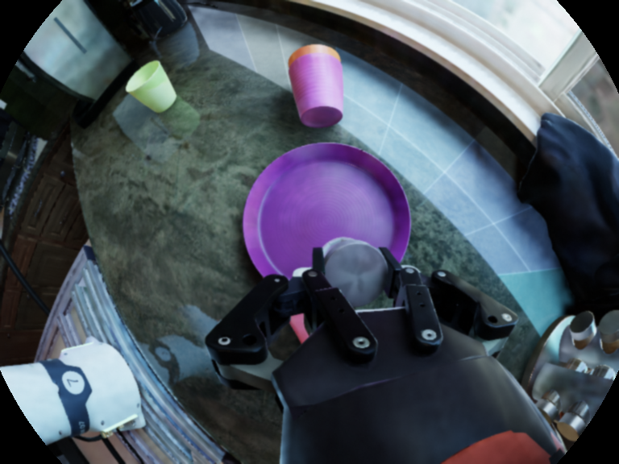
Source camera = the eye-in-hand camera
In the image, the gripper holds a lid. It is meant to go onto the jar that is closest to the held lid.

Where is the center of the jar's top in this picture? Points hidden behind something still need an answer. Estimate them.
(344, 262)

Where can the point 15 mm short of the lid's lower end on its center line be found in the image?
(356, 276)

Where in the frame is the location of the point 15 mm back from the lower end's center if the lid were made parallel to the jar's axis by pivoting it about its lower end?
(354, 269)

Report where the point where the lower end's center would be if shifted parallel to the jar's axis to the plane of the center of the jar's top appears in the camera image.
(351, 271)

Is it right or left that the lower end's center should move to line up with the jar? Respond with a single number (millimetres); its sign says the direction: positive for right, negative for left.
-5

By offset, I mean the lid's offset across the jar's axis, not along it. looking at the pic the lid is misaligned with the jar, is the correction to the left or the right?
to the left

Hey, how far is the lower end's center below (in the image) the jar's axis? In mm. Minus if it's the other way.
6

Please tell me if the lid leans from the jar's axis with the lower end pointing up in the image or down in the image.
up

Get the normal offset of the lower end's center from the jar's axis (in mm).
8 mm
